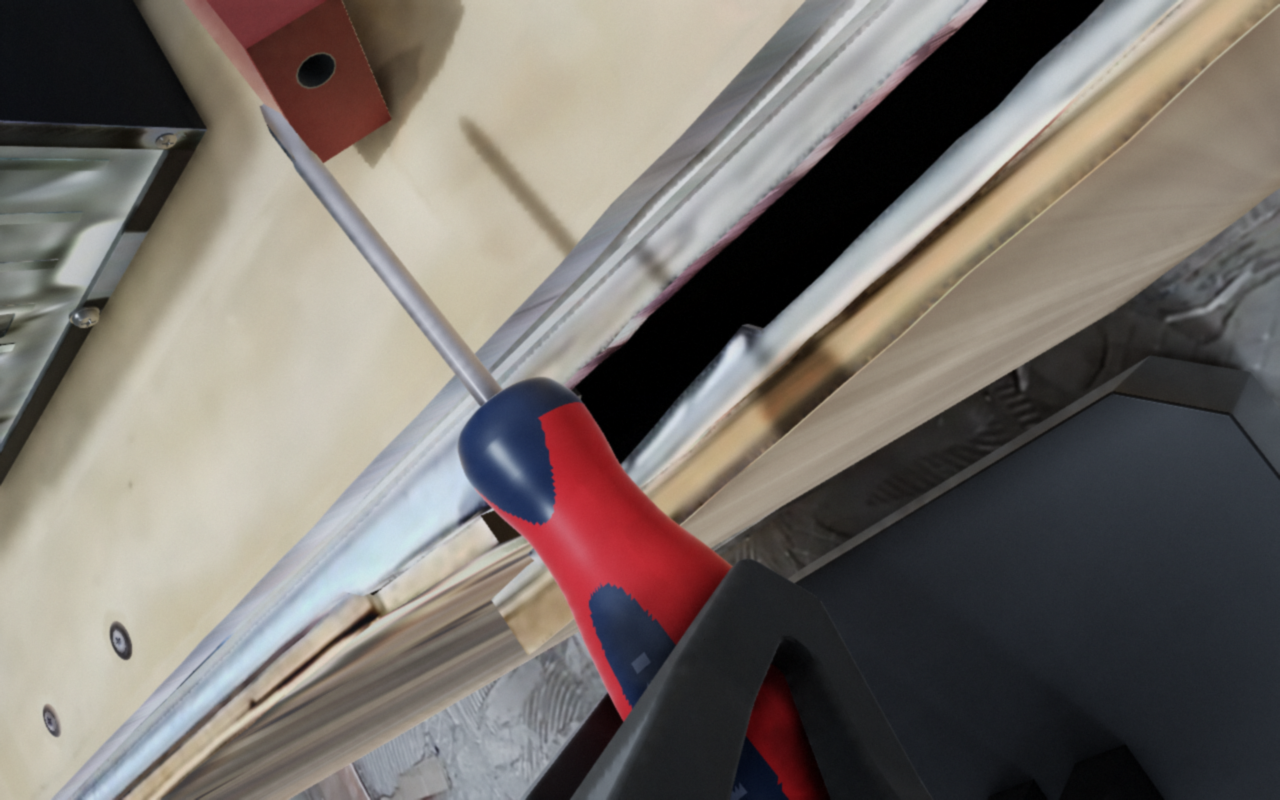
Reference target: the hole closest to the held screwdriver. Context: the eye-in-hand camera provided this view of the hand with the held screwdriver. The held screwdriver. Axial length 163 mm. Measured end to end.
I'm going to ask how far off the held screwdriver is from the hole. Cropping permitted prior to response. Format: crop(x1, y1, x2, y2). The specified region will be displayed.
crop(40, 0, 390, 350)
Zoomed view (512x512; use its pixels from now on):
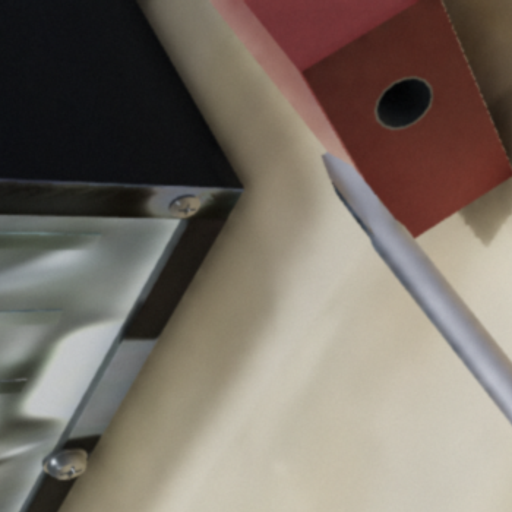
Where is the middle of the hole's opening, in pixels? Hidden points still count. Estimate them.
(404, 103)
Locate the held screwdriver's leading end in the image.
(324, 155)
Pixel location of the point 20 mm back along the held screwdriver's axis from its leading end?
(413, 267)
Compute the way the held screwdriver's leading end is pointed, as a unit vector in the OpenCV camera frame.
[-0.62, -0.74, 0.25]
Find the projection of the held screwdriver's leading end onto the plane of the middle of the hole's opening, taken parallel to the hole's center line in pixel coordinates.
(284, 104)
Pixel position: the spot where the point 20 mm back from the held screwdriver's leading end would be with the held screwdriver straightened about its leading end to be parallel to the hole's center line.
(411, 266)
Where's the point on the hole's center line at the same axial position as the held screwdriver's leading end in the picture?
(443, 150)
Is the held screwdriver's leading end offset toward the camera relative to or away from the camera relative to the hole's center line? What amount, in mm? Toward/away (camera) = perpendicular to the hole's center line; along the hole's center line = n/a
12.4 mm toward
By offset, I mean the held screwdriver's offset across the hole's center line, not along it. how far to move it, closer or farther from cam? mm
farther, 12.4 mm
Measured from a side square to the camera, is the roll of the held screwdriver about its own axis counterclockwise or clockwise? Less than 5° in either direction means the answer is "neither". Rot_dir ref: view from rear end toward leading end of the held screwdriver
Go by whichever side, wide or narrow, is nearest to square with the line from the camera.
Clockwise
